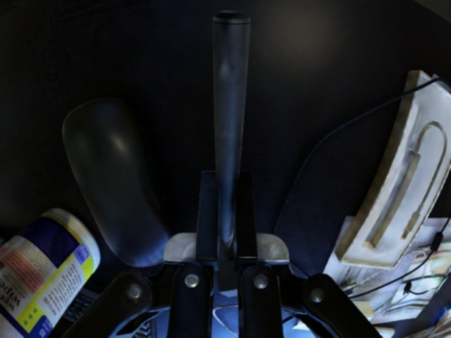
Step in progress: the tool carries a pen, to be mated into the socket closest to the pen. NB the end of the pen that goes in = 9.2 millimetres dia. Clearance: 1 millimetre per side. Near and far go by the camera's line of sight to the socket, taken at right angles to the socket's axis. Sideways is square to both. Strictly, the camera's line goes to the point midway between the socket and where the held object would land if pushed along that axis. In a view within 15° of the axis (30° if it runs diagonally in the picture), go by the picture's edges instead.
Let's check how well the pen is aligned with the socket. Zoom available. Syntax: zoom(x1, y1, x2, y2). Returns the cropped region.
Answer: zoom(170, 200, 270, 300)
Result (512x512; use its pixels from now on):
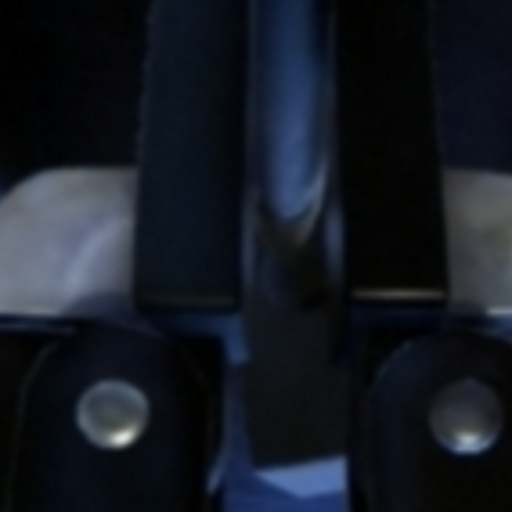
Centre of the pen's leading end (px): [283, 247]
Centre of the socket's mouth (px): [302, 270]
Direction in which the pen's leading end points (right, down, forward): [-0.01, 0.68, 0.74]
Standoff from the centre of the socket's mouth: 2.8 mm
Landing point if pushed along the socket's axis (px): [286, 252]
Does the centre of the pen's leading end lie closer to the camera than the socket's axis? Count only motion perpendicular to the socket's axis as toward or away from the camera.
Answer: No
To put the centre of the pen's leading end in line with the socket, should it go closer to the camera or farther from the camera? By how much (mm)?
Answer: Closer, 3.3 mm
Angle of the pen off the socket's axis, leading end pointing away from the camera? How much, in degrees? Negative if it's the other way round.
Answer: -1
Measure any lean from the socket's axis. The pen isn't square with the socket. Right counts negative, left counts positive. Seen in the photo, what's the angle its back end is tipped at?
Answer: -11°
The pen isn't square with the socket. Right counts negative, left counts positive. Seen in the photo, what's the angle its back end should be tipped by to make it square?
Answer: 11°
